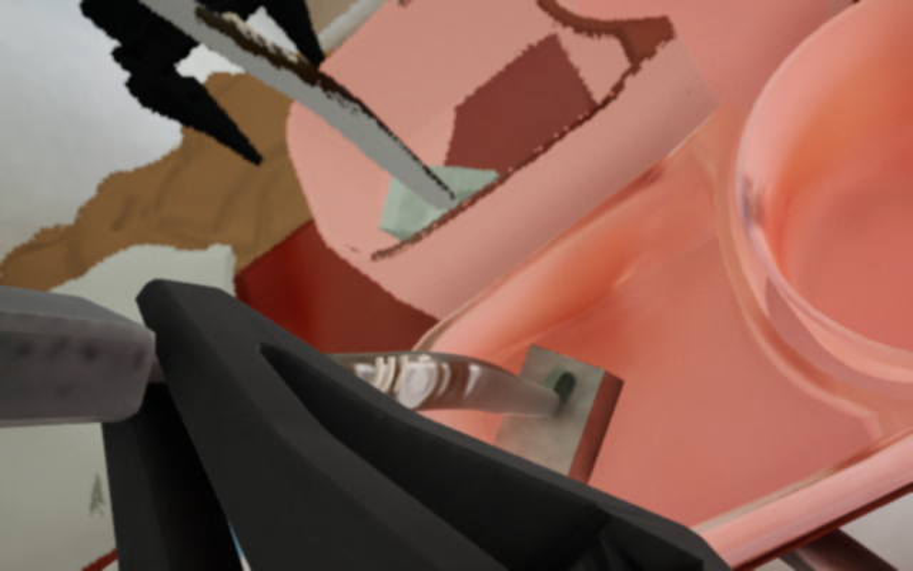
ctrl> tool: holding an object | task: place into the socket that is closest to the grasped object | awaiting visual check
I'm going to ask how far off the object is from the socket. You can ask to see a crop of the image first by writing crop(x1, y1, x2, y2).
crop(460, 340, 610, 490)
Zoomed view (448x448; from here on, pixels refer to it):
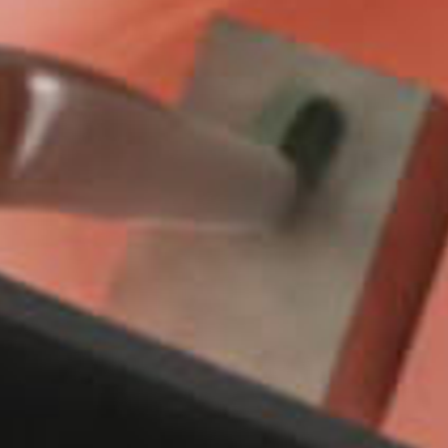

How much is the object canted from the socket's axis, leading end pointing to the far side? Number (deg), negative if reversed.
3

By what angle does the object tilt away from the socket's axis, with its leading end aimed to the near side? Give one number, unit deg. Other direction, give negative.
-3

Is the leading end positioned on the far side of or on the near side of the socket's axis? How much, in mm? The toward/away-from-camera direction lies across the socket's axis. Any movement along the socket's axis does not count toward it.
far side, 1 mm

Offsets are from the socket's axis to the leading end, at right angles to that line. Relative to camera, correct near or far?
Near

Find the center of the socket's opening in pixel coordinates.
[294, 134]

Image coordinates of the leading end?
[261, 187]

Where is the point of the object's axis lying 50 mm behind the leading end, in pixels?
[93, 175]

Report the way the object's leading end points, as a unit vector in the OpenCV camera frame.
[0.39, 0.17, 0.91]

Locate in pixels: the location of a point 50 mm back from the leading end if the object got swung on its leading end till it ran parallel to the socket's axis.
[78, 128]

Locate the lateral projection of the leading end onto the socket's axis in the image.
[291, 133]

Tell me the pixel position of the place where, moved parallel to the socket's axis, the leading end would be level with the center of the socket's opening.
[264, 188]
